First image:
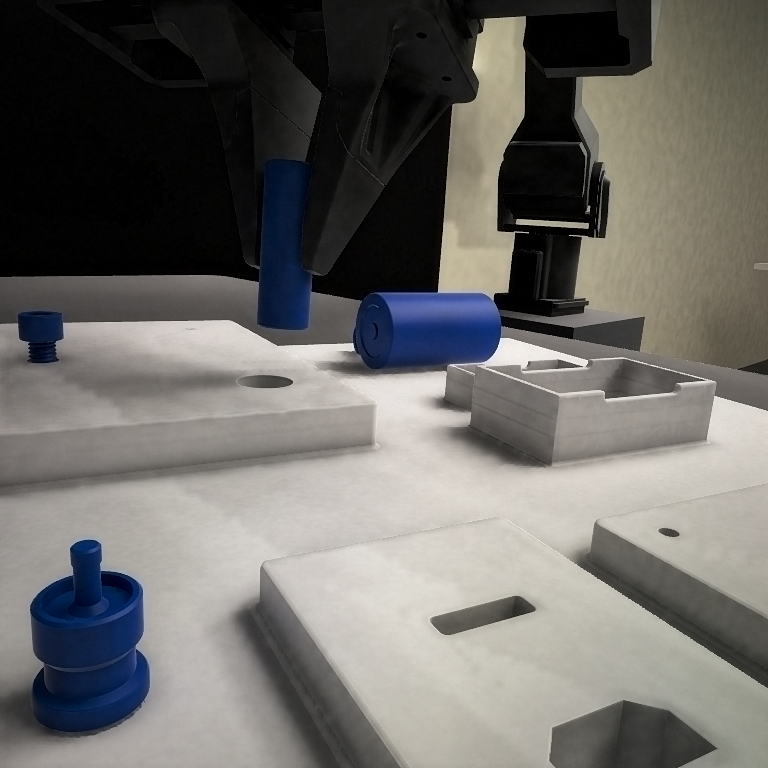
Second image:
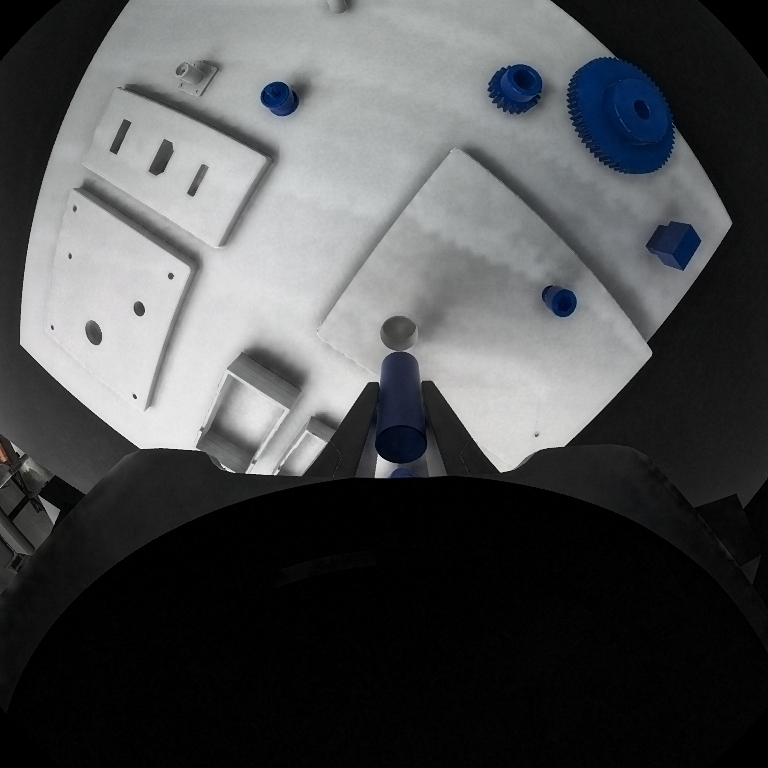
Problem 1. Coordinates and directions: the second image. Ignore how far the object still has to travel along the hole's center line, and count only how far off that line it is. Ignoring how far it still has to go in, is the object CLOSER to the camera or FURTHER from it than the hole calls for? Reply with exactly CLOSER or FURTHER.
FURTHER
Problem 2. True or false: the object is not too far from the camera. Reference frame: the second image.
False
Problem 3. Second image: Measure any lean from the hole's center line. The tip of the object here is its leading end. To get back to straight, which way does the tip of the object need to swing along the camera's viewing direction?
Away from the camera
